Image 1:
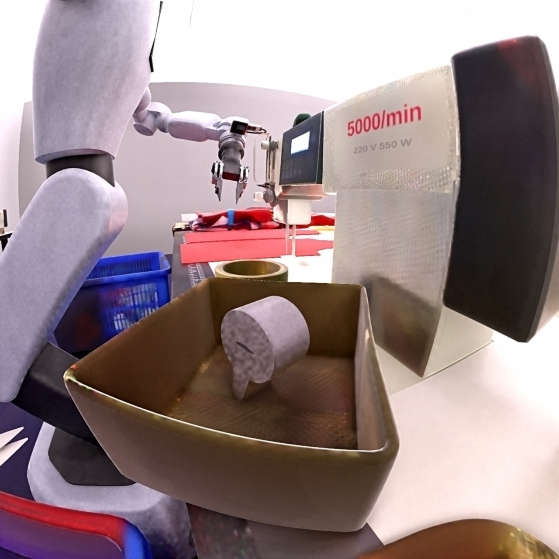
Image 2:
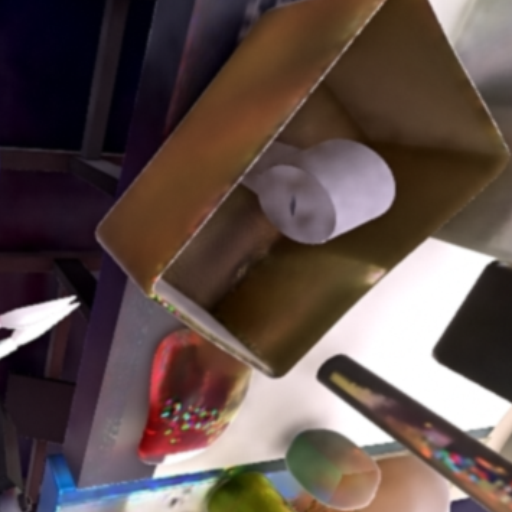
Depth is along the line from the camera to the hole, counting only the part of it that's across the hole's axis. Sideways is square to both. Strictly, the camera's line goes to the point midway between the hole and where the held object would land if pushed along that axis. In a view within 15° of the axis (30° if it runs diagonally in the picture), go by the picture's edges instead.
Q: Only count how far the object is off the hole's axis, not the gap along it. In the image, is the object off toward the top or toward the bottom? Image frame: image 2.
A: Top
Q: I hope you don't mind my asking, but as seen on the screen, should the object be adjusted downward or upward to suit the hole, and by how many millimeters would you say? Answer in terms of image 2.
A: Downward, 2.6 mm
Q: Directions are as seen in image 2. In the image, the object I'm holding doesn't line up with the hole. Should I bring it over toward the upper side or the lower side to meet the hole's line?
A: lower
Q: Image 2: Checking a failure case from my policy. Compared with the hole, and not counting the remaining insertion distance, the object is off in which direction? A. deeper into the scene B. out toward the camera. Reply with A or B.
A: B
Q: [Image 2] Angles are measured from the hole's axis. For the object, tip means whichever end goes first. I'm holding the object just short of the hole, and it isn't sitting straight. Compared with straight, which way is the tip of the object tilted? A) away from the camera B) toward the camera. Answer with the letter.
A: B
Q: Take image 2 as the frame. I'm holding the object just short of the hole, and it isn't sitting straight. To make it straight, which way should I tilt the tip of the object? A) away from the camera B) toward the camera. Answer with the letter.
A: A
